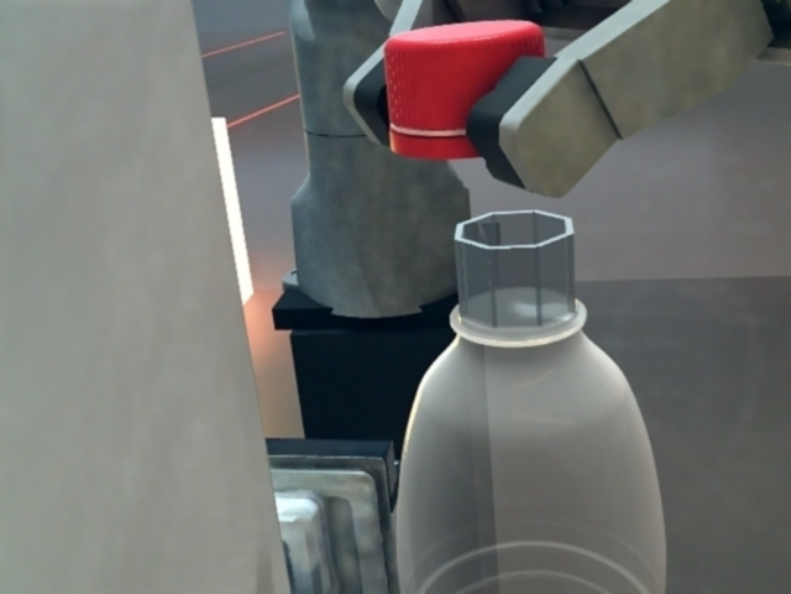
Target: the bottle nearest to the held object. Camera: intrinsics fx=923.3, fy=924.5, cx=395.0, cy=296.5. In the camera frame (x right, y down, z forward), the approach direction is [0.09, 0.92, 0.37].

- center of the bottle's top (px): [513, 228]
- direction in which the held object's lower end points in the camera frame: [0.10, 0.92, 0.37]
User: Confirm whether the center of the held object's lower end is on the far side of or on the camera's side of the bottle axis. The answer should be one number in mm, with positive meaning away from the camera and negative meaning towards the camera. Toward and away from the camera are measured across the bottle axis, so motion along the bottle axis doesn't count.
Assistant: -4
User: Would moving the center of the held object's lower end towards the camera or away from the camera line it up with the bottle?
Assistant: away
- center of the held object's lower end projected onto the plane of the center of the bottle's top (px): [476, 237]
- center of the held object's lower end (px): [470, 141]
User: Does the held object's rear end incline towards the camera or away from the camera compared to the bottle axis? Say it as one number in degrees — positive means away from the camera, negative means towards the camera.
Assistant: 0
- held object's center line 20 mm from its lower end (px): [462, 38]
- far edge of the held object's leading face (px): [470, 125]
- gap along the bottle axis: 20 mm
